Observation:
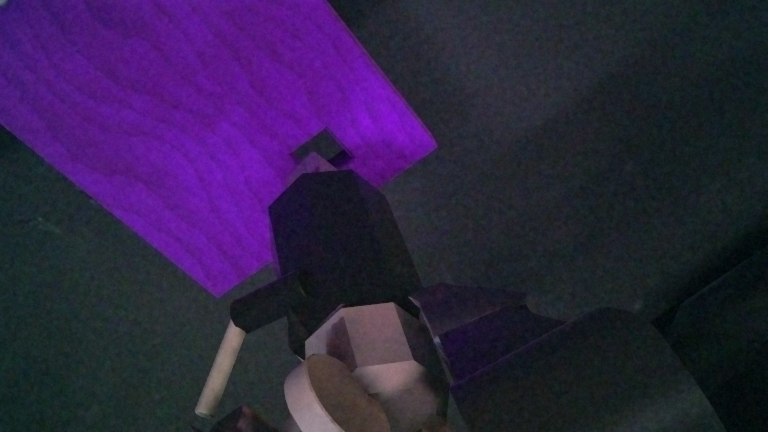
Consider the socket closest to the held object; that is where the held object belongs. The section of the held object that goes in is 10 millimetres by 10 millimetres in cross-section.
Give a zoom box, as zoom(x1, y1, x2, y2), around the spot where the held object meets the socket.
zoom(170, 100, 370, 300)
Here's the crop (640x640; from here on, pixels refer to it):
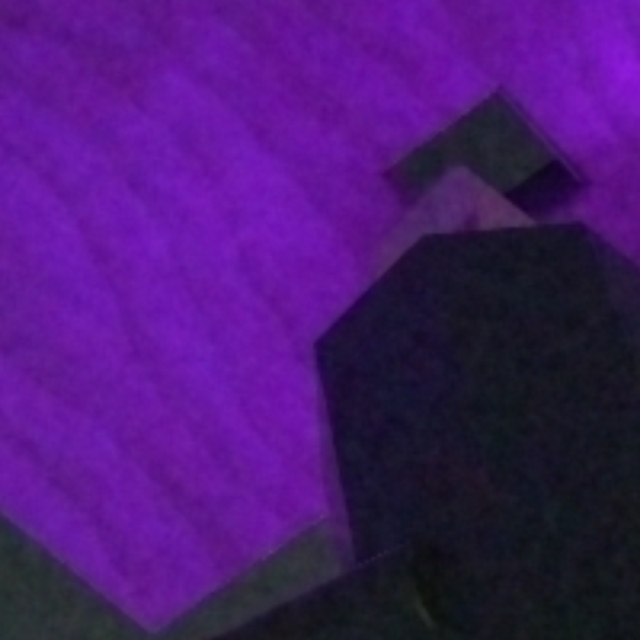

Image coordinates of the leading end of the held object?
[454, 219]

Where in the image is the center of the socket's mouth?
[483, 182]

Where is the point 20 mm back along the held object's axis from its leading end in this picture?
[495, 357]

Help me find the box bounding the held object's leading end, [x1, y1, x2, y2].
[380, 153, 528, 283]

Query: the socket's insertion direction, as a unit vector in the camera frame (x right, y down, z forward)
[-0.22, -0.60, 0.77]

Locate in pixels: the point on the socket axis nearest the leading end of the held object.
[490, 207]

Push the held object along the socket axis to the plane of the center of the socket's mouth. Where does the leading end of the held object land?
[447, 194]

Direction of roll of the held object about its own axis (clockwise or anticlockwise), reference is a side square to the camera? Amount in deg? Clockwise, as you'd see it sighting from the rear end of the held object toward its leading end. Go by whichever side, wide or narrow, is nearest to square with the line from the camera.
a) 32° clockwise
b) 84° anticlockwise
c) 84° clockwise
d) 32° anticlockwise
d

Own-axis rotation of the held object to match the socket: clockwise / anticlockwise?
Clockwise

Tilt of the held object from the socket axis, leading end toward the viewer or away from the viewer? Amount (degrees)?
4° away

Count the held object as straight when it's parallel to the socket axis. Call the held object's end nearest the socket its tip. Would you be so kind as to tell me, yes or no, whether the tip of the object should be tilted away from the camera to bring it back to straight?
No

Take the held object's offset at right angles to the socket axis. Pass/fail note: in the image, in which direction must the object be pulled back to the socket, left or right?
Right

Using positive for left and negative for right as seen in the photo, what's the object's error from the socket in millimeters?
+2.9 mm
